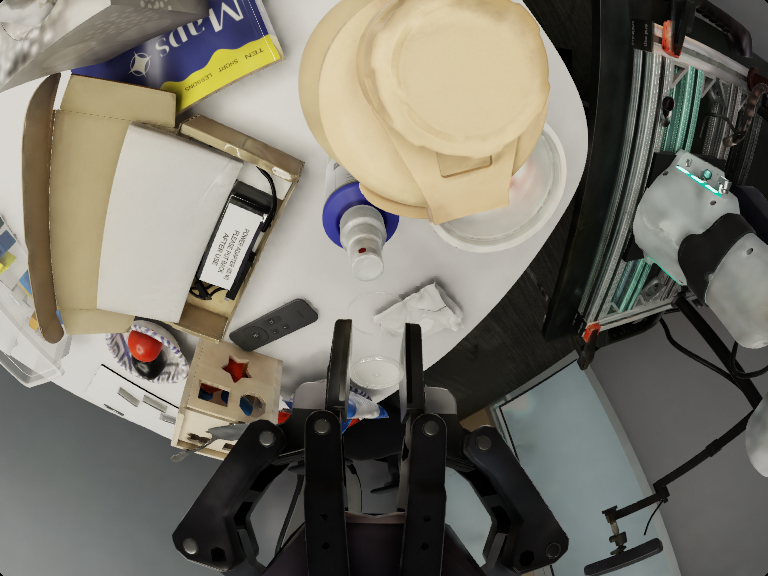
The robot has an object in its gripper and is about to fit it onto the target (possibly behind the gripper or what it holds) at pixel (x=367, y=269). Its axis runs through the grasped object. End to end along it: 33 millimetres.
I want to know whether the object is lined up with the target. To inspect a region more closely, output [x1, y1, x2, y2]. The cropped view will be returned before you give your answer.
[280, 200, 480, 400]
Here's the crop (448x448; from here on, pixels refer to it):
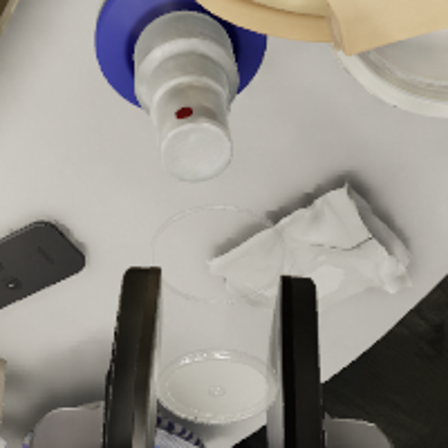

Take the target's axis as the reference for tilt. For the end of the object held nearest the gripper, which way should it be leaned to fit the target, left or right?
right

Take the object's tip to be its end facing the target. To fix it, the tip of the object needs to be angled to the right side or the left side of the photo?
It needs to be angled to the left side.

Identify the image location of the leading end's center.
(217, 255)

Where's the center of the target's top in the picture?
(196, 154)

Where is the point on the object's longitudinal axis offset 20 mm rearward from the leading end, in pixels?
(217, 332)

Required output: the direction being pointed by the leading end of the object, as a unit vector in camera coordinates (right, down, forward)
[-0.01, -0.64, 0.77]

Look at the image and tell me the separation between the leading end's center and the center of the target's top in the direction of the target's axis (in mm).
32.9 mm

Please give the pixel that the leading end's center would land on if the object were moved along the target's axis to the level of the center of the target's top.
(203, 155)

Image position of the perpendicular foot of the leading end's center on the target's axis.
(209, 255)
